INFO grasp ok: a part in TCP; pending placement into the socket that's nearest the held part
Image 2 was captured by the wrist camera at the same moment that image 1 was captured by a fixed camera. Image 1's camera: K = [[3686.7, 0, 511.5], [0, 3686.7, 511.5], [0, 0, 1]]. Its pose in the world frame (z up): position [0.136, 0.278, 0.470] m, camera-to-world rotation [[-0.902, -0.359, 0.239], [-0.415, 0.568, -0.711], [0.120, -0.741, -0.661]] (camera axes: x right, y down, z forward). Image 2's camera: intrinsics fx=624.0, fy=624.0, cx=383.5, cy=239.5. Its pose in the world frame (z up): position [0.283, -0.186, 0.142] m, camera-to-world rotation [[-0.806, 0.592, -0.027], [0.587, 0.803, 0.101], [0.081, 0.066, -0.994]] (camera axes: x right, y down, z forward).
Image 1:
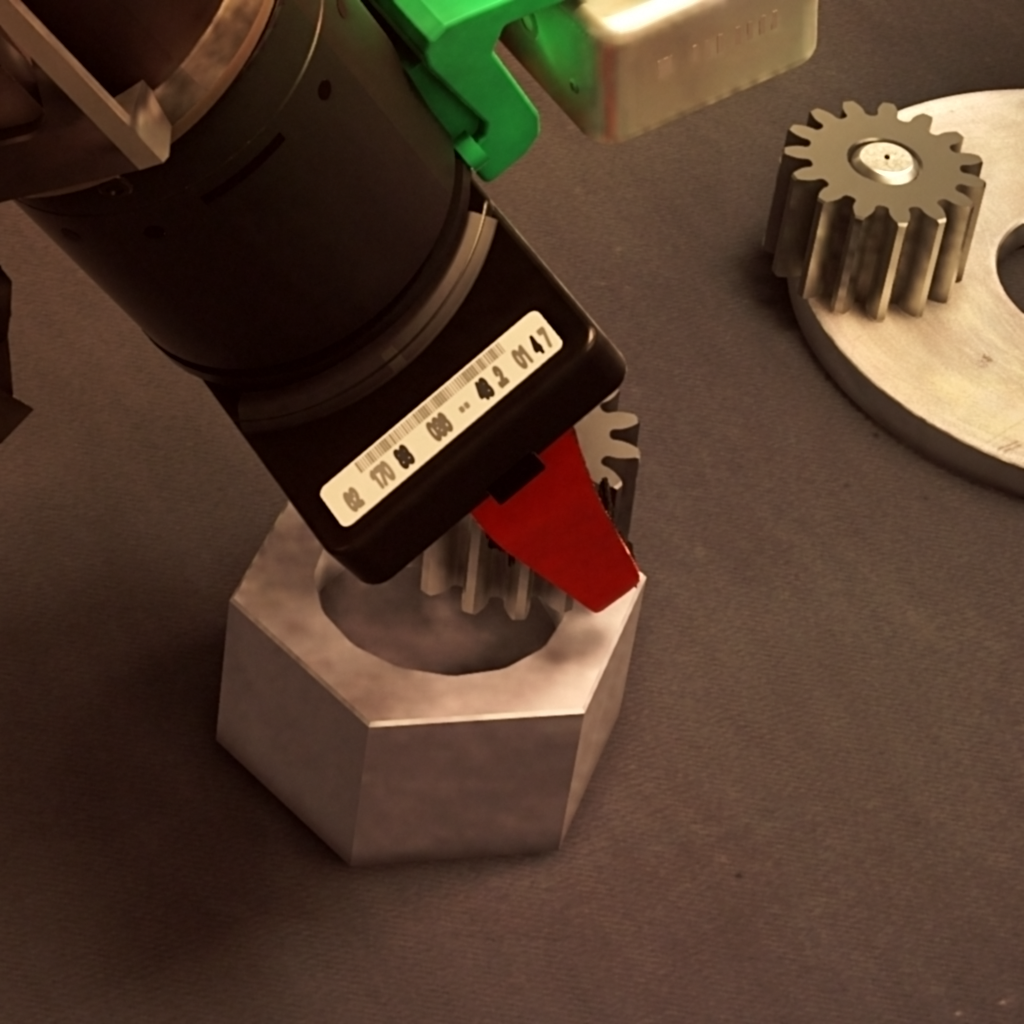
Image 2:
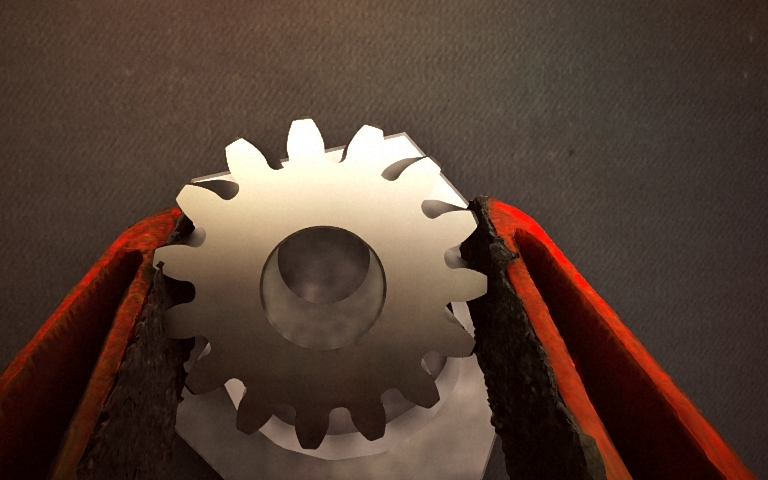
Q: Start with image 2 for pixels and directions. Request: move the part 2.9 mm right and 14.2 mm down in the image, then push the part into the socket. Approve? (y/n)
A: No. Swing the part's tail end 3° up in the image, pivoting on its leading end. Then make that move, and push it straight in.
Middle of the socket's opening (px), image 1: (440, 586)
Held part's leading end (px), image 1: (506, 534)
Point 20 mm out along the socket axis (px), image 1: (453, 500)
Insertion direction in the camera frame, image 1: [-0.12, 0.74, 0.66]
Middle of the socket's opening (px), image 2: (341, 336)
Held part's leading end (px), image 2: (324, 258)
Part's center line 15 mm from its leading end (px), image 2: (323, 274)
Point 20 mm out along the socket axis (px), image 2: (343, 367)
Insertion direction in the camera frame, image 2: [-0.08, -0.07, 0.99]
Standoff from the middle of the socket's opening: 4.9 mm
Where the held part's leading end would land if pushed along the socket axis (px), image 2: (324, 255)
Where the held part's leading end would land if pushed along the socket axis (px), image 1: (503, 555)

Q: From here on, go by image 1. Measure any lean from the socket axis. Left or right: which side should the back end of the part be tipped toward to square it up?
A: Right

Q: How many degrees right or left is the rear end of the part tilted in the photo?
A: 2° left.
